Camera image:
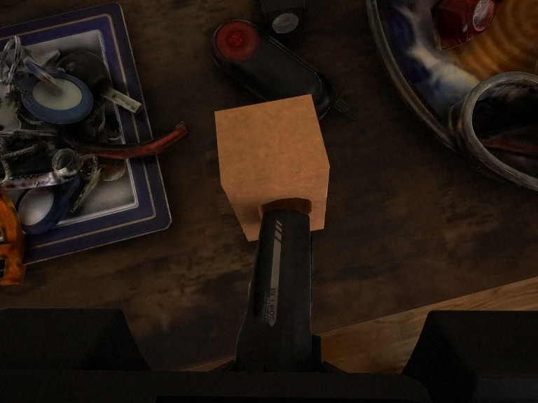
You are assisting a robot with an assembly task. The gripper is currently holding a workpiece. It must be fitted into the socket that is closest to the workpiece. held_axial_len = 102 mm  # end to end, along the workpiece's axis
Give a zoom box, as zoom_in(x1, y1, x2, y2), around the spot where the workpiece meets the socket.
zoom_in(160, 140, 420, 400)
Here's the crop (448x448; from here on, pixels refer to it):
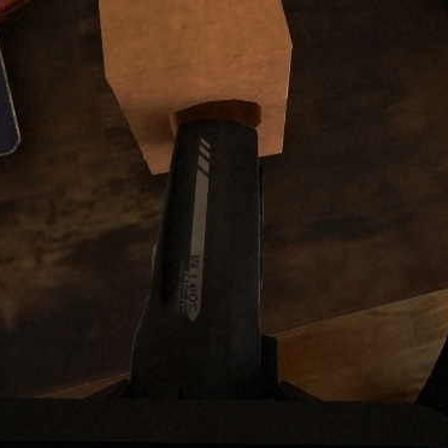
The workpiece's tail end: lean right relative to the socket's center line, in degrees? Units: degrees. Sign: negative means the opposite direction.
-12
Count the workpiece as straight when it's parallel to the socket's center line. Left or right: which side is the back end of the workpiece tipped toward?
Left
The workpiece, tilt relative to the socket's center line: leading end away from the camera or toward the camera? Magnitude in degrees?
away, 4 degrees
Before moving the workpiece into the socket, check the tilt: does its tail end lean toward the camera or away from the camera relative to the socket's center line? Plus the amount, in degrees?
toward, 4 degrees
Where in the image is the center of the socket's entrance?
[213, 122]
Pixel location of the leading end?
[217, 134]
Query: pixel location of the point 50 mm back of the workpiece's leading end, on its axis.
[207, 296]
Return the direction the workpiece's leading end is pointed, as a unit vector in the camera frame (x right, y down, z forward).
[0.08, -0.87, 0.49]
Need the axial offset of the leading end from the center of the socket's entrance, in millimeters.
4.8 mm
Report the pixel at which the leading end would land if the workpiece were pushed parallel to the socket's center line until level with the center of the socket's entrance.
[214, 121]
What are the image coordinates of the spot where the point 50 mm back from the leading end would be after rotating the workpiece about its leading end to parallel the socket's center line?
[245, 296]
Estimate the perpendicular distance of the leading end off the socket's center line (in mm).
1.0 mm
